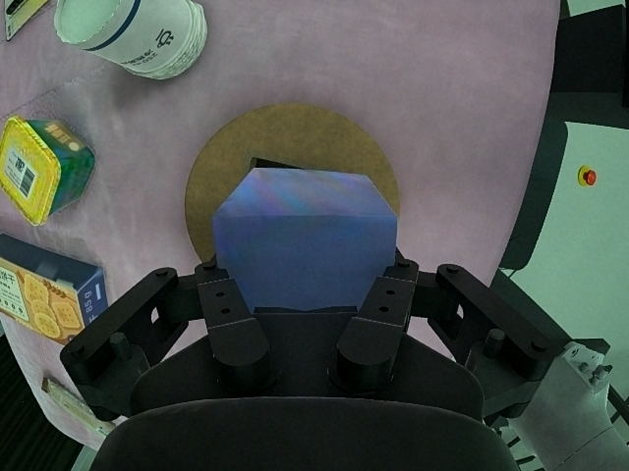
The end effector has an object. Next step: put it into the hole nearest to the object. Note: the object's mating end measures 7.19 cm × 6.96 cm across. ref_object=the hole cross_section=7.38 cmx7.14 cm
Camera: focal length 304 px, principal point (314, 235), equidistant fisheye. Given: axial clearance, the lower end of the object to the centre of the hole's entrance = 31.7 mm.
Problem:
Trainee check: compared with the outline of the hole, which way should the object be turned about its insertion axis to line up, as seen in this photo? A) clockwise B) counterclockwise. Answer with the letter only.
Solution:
A

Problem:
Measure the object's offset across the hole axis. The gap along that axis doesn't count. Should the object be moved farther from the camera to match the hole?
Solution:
Yes
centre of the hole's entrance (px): (290, 217)
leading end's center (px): (309, 227)
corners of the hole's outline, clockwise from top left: (251, 156), (351, 180), (325, 272), (234, 252)
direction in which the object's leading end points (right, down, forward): [-0.01, -0.37, 0.93]
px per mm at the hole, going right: 1.4
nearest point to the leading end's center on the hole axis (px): (286, 232)
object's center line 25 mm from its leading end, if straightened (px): (309, 242)
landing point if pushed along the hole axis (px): (309, 212)
